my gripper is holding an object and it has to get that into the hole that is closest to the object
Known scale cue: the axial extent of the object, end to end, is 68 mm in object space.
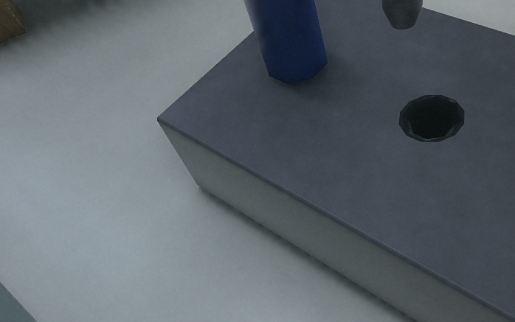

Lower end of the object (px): (403, 24)
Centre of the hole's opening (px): (431, 117)
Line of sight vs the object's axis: 61 deg
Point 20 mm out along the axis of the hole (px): (431, 47)
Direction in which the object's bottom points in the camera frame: [0.16, 0.63, 0.76]
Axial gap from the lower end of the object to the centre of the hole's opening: 23.1 mm
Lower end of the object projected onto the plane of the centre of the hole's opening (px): (408, 106)
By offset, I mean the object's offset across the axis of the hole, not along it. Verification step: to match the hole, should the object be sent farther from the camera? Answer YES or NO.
NO
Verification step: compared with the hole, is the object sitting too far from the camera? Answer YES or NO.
YES
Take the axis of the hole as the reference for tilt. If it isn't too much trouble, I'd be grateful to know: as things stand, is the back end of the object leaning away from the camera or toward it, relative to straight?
Away
